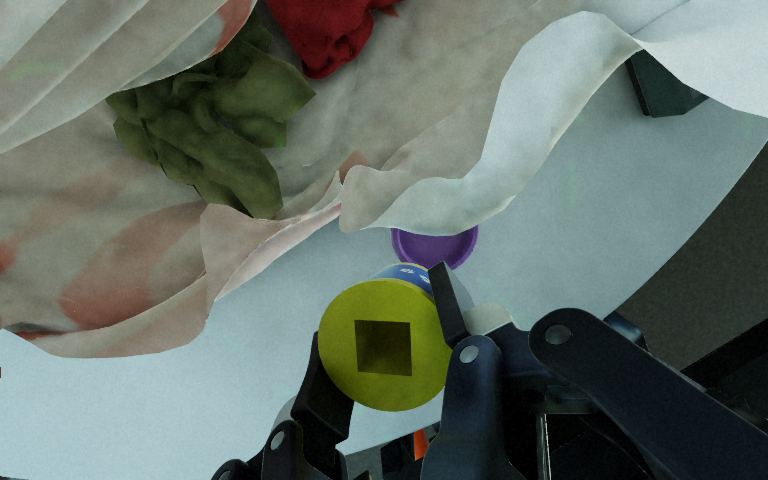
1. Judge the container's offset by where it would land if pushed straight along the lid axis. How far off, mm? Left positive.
21.5 mm
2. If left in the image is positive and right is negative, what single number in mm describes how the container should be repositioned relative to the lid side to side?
-21.5 mm
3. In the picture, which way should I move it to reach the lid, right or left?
right
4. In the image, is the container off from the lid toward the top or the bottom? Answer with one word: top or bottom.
bottom
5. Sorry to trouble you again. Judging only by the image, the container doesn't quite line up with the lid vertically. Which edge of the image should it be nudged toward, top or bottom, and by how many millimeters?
Top, 25.2 mm
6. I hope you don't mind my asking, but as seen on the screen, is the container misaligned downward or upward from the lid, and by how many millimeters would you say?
Downward, 25.2 mm
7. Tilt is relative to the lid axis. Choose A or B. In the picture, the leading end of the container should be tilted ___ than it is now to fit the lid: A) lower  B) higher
B
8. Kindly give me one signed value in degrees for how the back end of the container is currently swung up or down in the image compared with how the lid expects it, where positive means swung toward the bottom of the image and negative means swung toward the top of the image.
-3°
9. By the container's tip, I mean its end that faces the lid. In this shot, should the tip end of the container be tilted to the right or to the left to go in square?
It should be tilted to the left.
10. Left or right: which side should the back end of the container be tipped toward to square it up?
Right
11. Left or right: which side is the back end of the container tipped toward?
Left
